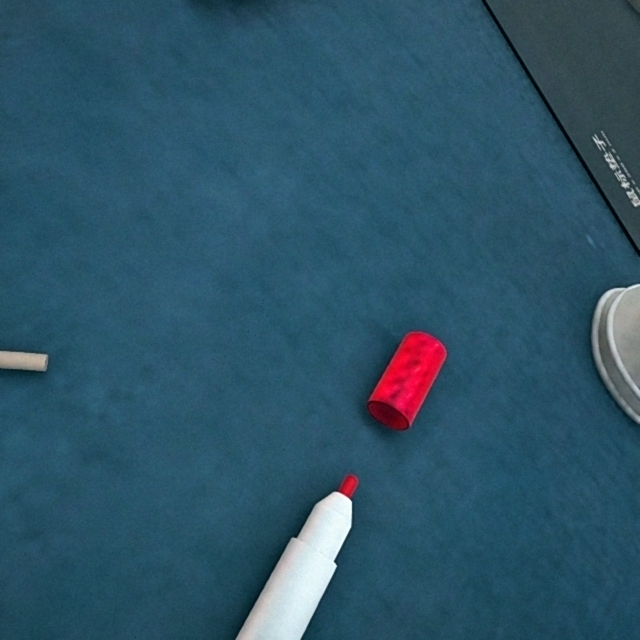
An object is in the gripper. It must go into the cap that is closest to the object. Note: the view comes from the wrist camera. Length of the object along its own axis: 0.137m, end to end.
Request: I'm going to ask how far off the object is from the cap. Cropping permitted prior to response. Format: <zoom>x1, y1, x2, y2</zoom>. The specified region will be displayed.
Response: <zoom>210, 350, 450, 590</zoom>
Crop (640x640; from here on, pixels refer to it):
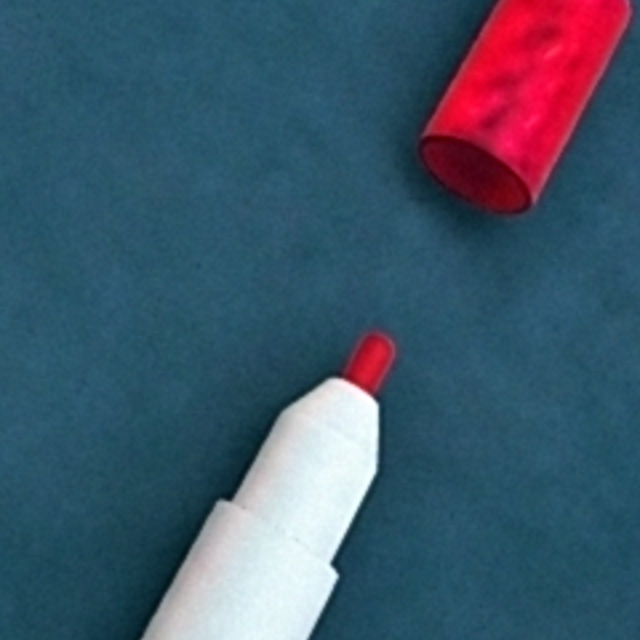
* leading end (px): x=383, y=337
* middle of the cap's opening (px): x=473, y=176
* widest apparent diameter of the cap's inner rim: 114 px
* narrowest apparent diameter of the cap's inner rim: 47 px
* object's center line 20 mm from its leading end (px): x=296, y=502
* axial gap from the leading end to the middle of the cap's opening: 23.0 mm
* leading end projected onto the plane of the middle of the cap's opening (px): x=472, y=174
